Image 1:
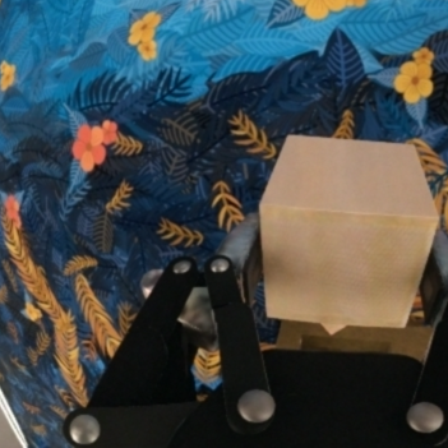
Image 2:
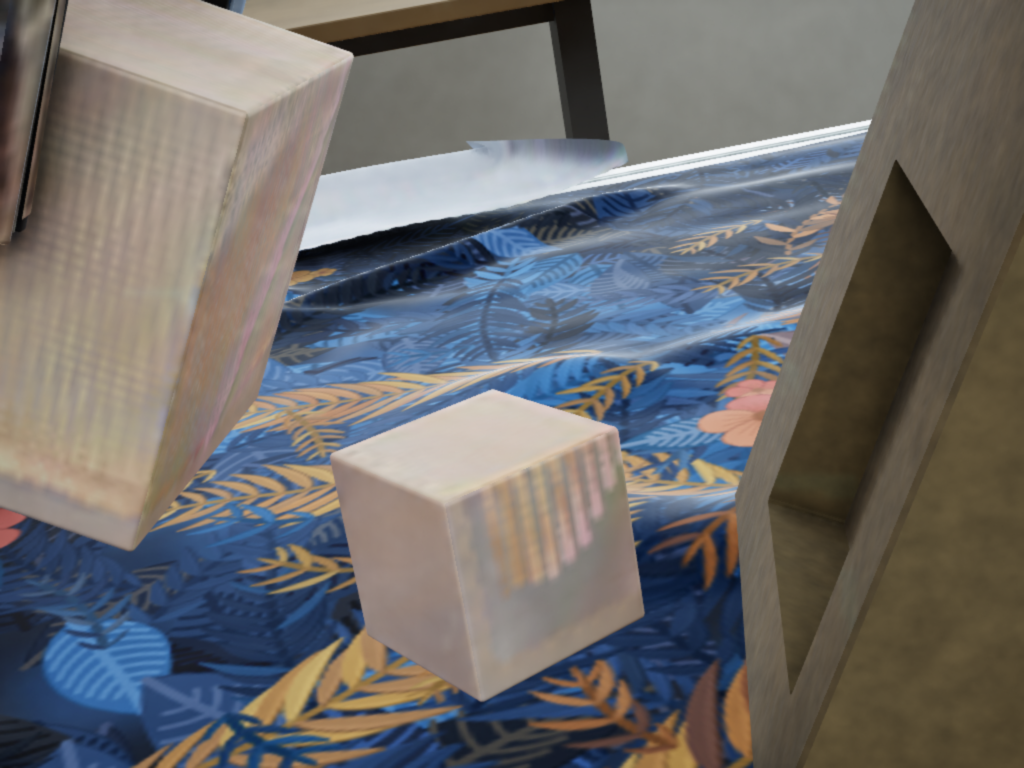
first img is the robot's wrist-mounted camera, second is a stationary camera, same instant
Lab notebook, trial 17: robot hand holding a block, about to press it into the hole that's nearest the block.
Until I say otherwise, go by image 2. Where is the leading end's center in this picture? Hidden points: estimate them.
[253, 282]
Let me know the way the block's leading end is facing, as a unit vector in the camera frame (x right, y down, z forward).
[0.95, 0.33, 0.00]
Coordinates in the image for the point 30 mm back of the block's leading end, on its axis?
[46, 211]
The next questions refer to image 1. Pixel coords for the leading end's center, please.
[338, 277]
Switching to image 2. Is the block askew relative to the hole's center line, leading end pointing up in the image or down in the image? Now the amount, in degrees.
down, 2°
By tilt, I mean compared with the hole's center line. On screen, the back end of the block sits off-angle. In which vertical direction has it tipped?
Up
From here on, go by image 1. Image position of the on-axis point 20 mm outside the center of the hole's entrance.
[346, 358]
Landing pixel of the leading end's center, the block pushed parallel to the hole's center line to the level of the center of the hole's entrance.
[328, 368]
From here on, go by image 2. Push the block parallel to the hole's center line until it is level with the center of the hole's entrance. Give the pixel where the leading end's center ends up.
[844, 458]
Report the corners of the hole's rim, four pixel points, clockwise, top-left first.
[895, 158], [962, 267], [790, 697], [767, 500]
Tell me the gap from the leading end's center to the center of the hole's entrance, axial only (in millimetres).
84.2 mm
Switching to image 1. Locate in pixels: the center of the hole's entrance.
[343, 374]
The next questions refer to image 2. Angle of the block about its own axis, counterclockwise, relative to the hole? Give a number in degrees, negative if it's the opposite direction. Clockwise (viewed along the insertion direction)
1
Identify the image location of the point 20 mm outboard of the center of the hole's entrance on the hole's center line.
[711, 365]
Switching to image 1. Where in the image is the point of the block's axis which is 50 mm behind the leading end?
[348, 190]
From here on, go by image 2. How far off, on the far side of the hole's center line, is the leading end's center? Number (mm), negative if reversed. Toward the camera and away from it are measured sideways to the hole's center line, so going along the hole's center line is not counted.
-8.0
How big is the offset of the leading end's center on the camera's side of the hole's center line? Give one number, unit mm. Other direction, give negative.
8.0
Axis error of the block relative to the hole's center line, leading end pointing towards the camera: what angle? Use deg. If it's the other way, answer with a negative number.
0
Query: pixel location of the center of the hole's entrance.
[847, 405]
